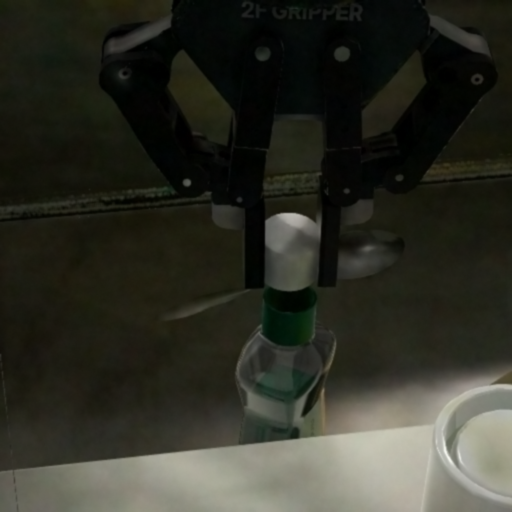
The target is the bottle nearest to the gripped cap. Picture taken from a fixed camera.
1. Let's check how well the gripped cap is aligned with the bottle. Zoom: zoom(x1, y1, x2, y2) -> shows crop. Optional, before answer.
zoom(210, 180, 350, 320)
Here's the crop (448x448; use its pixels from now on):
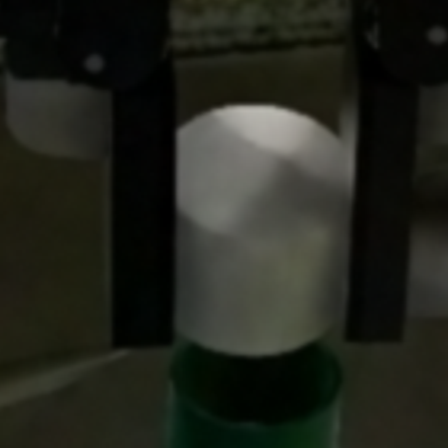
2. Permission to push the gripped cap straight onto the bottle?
No. Tilt the gripped cap's top 6° away from the camera, pivoting on its bottom. Move the gripped cap 2 mm right and 2 mm towards the camera. Then guide it straight on.
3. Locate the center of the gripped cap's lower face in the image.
(248, 284)
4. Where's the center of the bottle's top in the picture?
(255, 373)
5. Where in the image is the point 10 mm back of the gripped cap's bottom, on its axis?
(253, 224)
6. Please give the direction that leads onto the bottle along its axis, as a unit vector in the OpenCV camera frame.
[-0.03, 0.77, 0.64]
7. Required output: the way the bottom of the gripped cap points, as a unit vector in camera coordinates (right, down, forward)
[-0.04, 0.69, 0.72]
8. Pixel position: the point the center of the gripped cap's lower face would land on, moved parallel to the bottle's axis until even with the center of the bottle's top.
(243, 363)
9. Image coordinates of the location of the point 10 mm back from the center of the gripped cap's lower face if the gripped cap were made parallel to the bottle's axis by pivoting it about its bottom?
(251, 218)
